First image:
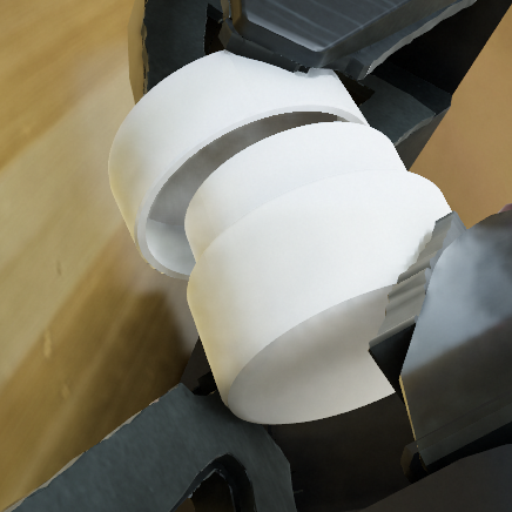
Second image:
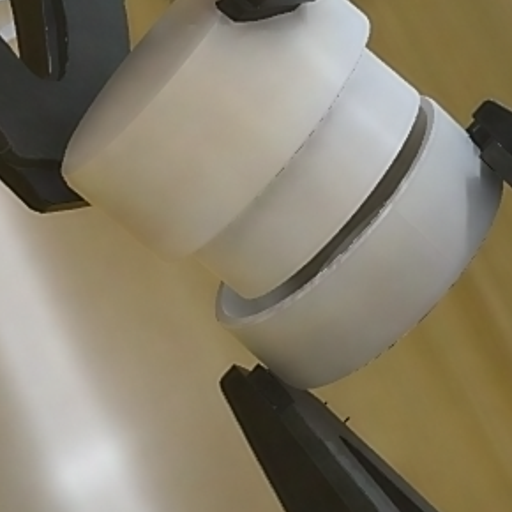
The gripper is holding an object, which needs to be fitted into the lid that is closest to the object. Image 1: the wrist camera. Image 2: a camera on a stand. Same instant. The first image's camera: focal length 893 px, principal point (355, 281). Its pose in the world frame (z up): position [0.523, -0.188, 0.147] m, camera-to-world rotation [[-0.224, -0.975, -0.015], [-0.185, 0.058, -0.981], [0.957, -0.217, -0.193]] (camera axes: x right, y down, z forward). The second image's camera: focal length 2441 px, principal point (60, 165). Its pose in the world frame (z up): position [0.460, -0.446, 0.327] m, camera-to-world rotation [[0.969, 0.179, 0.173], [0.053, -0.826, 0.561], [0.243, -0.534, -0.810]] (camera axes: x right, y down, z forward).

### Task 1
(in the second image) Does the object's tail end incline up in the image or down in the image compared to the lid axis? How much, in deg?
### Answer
Down, 3°

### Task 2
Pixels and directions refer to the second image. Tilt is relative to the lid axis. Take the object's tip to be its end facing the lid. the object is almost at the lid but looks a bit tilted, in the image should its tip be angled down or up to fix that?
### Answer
its tip should be angled down.

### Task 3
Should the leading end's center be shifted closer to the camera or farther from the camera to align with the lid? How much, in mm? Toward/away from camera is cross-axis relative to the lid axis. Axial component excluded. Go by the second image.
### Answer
Farther, 3.4 mm

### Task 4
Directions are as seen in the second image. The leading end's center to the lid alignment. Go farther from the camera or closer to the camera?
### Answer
Farther

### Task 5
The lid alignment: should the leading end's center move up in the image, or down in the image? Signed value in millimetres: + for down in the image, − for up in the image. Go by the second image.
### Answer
+1.7

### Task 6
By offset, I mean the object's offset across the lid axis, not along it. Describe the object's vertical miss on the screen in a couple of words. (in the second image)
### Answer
Too far up

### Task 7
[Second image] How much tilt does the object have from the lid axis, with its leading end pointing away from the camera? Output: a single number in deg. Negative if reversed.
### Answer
-4

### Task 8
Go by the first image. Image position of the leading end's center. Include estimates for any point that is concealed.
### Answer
(294, 199)

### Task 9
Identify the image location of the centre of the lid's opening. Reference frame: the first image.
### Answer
(261, 200)

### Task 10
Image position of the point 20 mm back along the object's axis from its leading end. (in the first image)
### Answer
(351, 331)

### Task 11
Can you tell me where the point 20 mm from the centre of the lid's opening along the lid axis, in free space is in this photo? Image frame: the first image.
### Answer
(329, 325)

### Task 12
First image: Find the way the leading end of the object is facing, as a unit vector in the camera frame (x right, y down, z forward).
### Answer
[-0.37, -0.82, 0.43]

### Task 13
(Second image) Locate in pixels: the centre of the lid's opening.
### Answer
(322, 209)

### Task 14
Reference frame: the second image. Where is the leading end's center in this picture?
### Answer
(328, 193)

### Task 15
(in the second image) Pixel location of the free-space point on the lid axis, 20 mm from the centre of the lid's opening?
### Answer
(191, 86)

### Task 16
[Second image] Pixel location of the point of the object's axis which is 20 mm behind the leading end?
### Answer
(186, 75)

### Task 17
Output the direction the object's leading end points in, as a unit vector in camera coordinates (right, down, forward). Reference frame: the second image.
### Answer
[0.77, 0.63, 0.14]

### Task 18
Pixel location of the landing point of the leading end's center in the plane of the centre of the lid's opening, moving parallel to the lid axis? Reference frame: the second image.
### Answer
(339, 204)

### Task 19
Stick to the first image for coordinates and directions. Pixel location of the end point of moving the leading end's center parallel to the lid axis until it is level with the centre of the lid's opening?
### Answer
(288, 188)
